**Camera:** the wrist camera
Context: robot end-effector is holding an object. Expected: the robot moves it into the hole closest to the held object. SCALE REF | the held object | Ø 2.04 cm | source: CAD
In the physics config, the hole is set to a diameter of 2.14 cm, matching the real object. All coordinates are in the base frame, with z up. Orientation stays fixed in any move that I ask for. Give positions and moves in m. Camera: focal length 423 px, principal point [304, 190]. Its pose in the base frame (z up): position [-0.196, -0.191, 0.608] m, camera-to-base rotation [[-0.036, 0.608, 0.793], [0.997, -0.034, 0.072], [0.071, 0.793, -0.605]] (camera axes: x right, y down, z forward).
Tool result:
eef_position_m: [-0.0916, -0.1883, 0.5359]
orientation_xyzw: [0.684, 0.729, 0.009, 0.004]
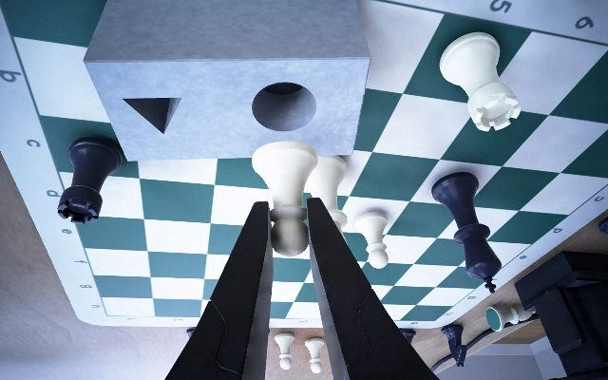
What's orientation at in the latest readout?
[0.684, 0.729, 0.009, 0.004]
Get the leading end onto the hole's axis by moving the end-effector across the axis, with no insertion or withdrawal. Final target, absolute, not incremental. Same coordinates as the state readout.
[-0.0958, -0.1877, 0.5359]
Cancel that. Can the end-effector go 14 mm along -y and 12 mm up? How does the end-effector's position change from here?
[0.0000, -0.0140, 0.0120]
